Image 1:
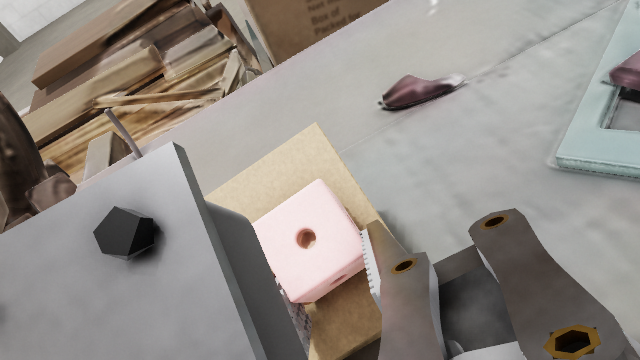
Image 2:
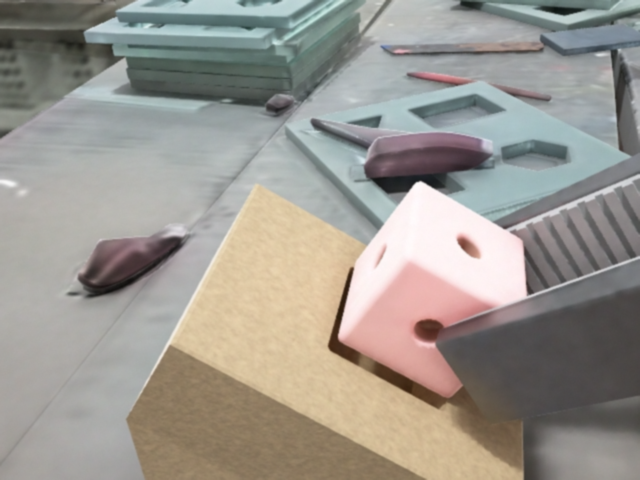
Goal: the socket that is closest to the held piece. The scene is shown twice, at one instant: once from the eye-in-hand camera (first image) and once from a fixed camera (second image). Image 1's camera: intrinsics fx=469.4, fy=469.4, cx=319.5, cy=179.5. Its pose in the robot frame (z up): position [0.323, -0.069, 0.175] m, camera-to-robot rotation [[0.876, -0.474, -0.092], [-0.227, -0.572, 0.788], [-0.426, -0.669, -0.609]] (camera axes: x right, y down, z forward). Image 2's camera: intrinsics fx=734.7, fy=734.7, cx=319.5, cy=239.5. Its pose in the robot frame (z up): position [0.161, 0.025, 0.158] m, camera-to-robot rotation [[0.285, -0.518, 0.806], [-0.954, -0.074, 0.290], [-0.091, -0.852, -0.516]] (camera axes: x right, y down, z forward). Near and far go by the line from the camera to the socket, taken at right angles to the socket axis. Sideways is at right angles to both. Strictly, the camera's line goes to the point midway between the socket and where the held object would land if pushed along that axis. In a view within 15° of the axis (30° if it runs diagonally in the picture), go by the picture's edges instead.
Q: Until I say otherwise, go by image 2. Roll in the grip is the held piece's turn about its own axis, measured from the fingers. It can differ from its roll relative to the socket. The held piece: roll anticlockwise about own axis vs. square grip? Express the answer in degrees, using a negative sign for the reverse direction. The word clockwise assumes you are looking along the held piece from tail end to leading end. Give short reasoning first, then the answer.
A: Across its leading end, its midline runs from [345, 299] to [451, 356]
Square in the fingers, that would run from [347, 294] to [450, 361]
So it's rolled about 8° anticlockwise
So: 8
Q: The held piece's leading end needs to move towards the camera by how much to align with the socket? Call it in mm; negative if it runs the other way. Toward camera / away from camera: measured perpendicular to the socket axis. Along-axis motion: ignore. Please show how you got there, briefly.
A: Image 2: leading end at [398, 328], socket at [395, 334]
Image 1: leading end at [324, 247], socket at [318, 250]
Let g be the gap along the axis, d the offset away from image 2's camera, and s the offset to the right in image 2
s ≈ -0.4 mm
In image 2 it looks 1.8 mm out along the axis: 0.78 g + 0.62 d = 1.8
In image 1 it looks -1.8 mm out along the axis: 0.25 g - 0.81 d - 0.53 s = -1.8
Solving: g = 0.3 mm, d = 2.6 mm
So: 2.6
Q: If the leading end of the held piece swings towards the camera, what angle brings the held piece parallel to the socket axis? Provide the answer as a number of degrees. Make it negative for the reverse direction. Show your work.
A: If it were straight, the held piece would be seen about 52° from end-on
It's seen about 53° from end-on
Its tail end leans 53 - 52 = 1° further from the camera, so its leading end points nearer to the camera
So: -1
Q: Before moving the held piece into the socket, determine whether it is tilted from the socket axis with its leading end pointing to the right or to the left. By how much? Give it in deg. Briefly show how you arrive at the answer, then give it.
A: Leading end at [398, 328]
20 mm back along its center line: [446, 274]
If it were straight, that would be at [446, 274]
The difference has a component of 0.0 px to the right
At about 4.56 px/mm, that's 0.0 / 4.56 = 0.0 mm
Its tail end leans asin(0.0 / 20) = 0° that way
So: 0°
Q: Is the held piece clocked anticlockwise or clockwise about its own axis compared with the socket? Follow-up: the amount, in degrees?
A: 1° anticlockwise
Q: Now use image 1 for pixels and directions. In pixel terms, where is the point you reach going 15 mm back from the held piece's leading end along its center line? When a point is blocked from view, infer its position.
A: [315, 243]
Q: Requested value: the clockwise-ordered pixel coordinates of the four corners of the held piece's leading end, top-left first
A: [273, 237], [335, 194], [378, 258], [313, 303]
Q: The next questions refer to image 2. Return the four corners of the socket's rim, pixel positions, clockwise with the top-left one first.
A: [350, 265], [453, 322], [445, 413], [326, 349]
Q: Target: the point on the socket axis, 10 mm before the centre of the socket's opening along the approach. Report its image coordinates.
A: [418, 309]
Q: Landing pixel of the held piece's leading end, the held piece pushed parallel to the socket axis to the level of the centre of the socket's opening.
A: [398, 328]
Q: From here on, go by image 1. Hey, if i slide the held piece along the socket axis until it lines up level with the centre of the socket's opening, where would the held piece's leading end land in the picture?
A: [324, 247]
